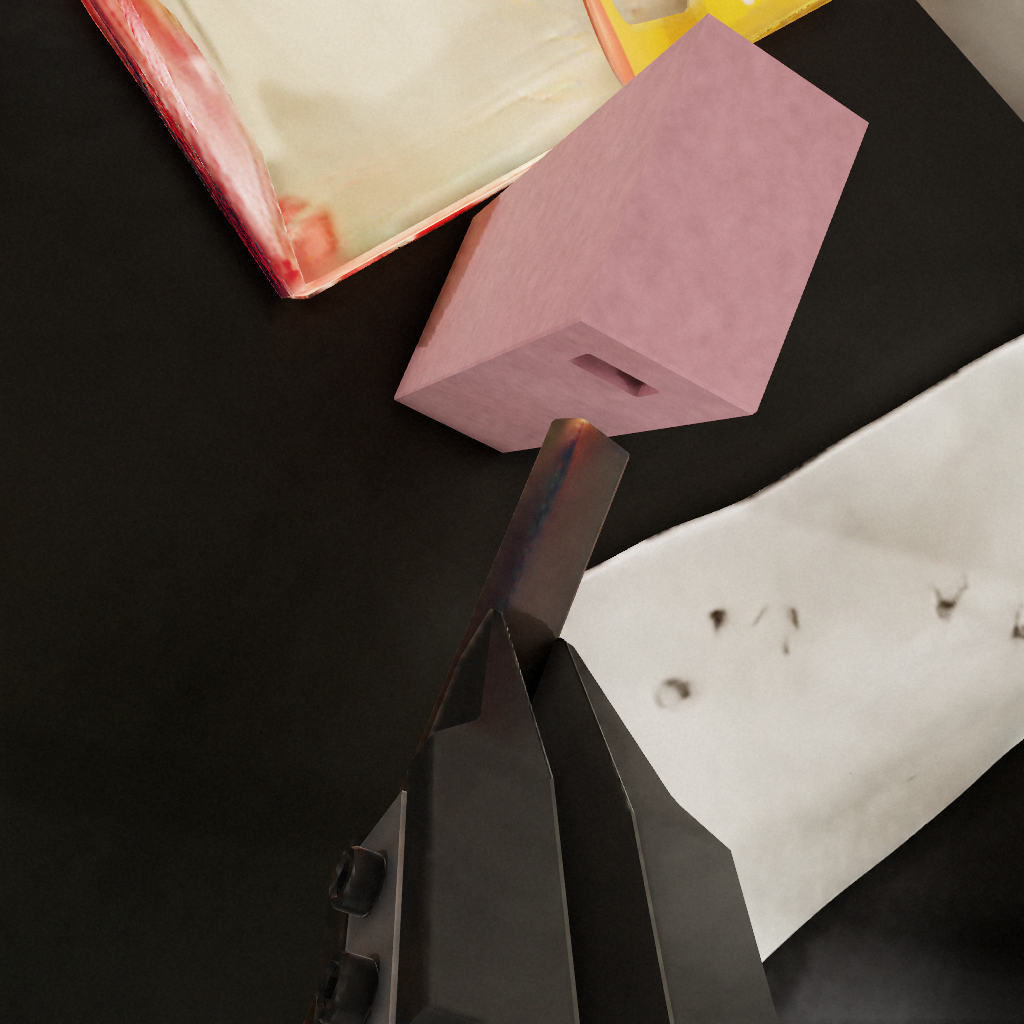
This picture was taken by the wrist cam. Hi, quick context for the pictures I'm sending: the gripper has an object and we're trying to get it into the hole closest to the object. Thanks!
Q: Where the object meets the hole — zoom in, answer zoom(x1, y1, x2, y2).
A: zoom(370, 290, 800, 720)
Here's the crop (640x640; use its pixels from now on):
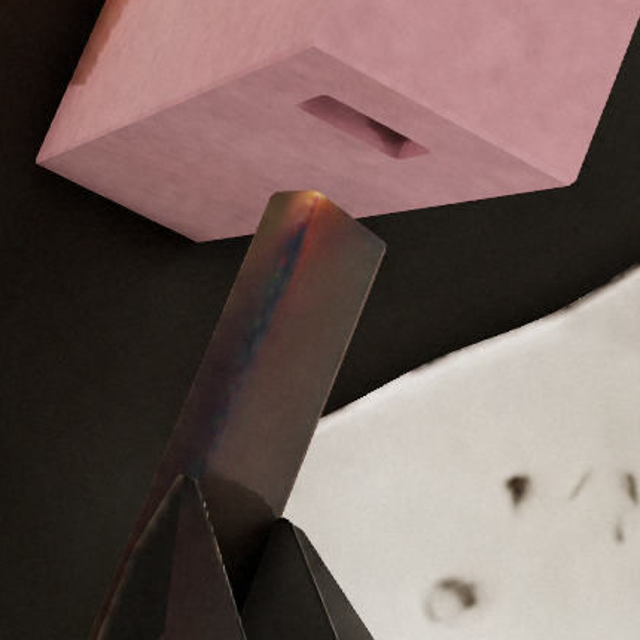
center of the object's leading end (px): (331, 215)
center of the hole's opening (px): (363, 128)
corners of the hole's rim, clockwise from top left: (293, 104), (325, 93), (434, 152), (397, 160)
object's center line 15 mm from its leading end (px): (269, 370)
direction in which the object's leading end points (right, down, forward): [0.37, -0.90, 0.25]
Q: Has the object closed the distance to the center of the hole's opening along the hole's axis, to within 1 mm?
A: no
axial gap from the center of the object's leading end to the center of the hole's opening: 7.5 mm
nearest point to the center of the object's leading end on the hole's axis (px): (330, 206)
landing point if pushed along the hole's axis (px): (362, 139)
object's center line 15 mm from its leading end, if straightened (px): (266, 373)
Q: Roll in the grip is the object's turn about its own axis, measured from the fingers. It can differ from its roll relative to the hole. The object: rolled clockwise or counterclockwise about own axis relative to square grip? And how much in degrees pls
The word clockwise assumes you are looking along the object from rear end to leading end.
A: clockwise, 18 deg
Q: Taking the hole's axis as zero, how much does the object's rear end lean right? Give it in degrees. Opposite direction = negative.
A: 0
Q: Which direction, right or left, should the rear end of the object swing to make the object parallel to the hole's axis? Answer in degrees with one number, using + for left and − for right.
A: 0
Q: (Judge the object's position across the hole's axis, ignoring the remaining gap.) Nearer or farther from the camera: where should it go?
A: nearer
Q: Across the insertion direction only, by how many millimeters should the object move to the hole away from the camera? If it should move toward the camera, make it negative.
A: -3.2 mm
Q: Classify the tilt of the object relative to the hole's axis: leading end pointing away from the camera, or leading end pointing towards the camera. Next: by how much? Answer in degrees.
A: away, 7 deg
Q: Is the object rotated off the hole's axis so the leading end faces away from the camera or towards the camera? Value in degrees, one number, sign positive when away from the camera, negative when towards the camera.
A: 7
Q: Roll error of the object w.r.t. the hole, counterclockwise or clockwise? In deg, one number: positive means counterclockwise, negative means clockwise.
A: -18
